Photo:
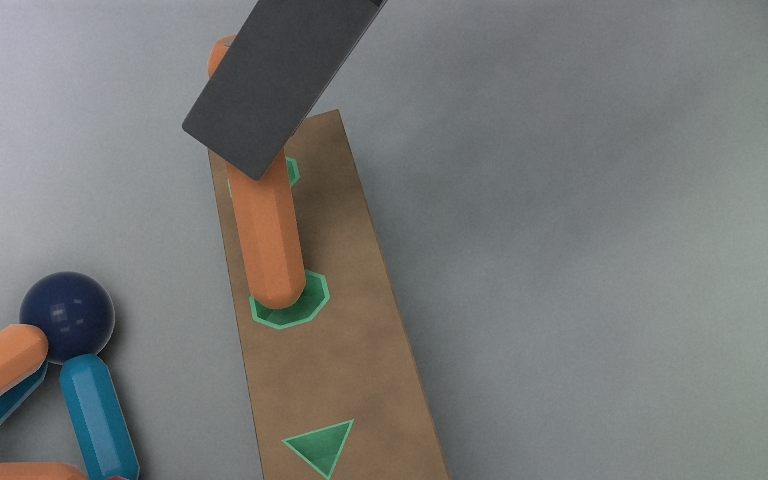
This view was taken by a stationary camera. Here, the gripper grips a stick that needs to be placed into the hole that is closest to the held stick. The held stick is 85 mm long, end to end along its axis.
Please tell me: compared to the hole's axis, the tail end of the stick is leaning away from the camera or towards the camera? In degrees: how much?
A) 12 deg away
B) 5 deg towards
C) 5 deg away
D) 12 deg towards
A

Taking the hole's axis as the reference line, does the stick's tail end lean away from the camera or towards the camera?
Away

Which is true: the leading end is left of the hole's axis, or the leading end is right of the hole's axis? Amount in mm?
3 mm left

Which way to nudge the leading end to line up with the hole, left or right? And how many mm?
3 mm right

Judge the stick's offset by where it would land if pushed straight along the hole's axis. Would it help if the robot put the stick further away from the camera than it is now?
Yes

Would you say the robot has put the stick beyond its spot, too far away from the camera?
No

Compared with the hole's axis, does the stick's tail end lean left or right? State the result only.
Right

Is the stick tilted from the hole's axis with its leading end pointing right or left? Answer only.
Left

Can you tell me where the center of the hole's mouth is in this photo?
(289, 297)

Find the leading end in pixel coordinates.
(280, 299)

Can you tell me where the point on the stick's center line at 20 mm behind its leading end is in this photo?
(270, 243)

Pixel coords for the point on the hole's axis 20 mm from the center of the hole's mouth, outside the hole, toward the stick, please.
(272, 251)

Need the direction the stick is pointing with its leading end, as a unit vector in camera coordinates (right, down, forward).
[0.11, 0.86, 0.50]

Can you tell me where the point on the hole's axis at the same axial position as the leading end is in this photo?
(287, 294)

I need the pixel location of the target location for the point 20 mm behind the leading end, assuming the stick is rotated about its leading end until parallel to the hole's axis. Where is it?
(263, 253)

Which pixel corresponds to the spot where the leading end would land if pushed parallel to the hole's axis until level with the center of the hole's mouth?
(281, 303)

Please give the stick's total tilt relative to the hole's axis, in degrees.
14
